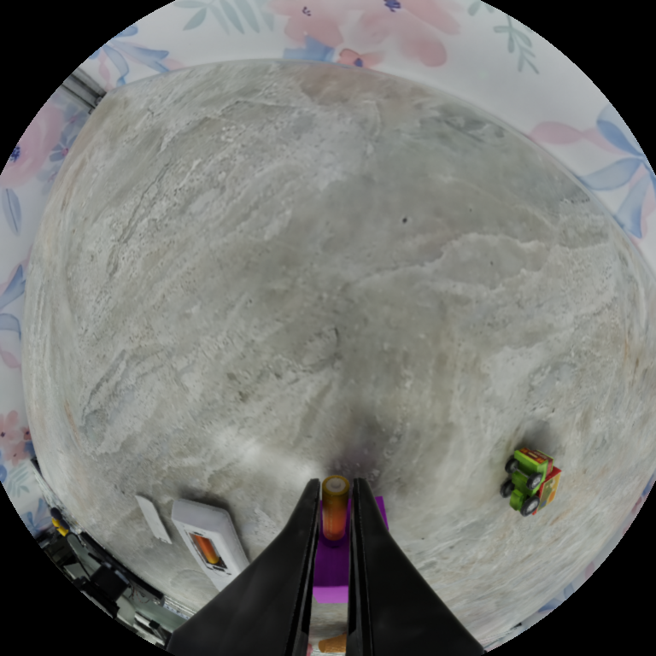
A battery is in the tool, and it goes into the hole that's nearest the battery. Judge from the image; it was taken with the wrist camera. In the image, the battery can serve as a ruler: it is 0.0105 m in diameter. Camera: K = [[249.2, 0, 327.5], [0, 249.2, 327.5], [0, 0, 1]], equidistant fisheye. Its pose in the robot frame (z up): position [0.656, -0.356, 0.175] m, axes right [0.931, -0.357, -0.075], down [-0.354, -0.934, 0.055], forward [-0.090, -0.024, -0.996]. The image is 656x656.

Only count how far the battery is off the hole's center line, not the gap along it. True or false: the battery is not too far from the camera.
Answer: False
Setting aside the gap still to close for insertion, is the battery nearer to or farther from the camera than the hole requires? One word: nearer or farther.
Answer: farther
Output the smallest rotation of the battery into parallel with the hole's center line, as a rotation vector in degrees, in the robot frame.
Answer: [-1, -1, 4]
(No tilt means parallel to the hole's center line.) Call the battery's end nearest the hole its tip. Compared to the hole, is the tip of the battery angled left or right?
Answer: Left.
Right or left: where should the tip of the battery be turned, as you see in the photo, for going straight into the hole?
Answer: right
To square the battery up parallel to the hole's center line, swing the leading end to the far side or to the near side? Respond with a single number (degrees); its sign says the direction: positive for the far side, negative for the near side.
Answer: -1
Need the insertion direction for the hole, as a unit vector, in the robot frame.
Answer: [-0.30, -0.93, -0.22]
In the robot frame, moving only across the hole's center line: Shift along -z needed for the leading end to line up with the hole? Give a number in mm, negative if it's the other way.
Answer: -1.9
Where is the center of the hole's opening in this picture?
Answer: (333, 537)
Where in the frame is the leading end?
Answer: (333, 532)
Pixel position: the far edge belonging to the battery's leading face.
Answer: (332, 524)
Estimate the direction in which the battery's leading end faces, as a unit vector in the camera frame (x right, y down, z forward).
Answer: [0.00, 0.96, 0.29]
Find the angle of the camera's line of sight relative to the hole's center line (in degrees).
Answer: 26
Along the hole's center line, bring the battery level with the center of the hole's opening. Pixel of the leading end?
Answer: (334, 533)
